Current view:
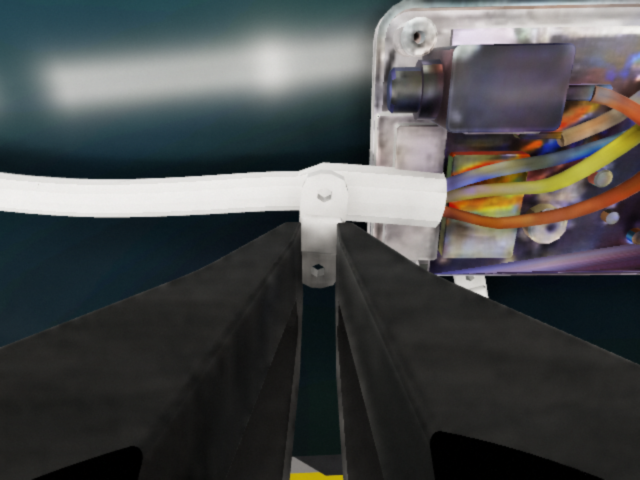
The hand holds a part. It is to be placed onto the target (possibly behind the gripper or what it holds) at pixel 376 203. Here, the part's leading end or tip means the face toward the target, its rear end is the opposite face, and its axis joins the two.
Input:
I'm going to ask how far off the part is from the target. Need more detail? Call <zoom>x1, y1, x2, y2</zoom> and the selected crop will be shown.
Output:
<zoom>110, 50, 490, 430</zoom>
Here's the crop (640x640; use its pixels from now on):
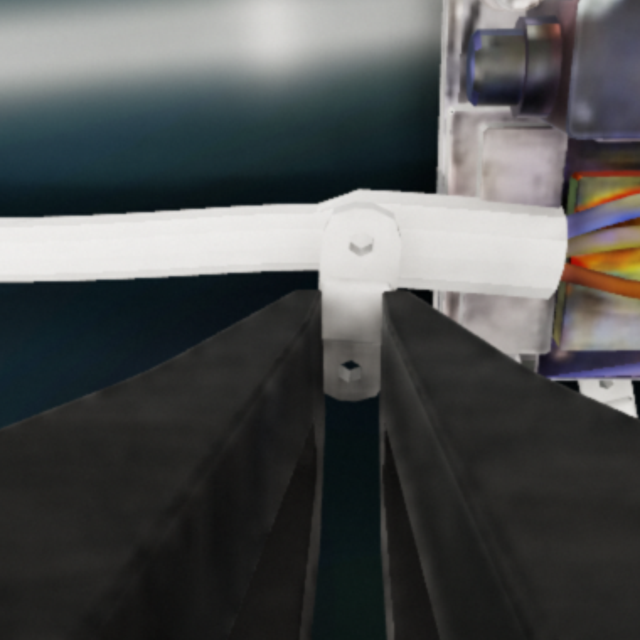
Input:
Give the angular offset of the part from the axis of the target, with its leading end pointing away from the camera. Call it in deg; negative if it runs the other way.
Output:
1
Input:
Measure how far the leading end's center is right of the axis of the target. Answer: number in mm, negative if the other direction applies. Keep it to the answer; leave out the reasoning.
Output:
-11
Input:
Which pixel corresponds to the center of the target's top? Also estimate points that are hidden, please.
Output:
(449, 257)
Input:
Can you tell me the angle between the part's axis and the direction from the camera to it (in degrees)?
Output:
21°
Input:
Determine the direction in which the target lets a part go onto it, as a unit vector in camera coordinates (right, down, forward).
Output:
[0.02, -0.40, 0.92]
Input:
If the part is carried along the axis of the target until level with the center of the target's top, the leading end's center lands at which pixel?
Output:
(357, 267)
